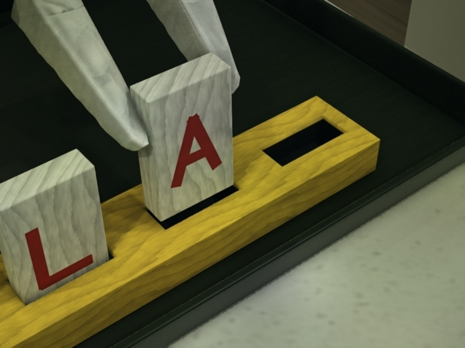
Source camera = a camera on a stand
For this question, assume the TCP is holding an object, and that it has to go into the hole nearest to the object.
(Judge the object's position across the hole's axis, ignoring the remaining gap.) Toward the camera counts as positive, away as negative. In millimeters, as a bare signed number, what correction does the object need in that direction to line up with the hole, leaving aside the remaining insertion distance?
-3
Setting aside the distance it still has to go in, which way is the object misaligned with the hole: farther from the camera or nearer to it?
Nearer
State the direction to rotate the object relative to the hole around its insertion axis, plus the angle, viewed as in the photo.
counterclockwise, 2°
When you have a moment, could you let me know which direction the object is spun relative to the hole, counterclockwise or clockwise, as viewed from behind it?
Clockwise
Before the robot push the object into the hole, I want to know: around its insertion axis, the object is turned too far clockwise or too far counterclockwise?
Too far clockwise
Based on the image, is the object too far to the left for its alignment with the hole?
Yes
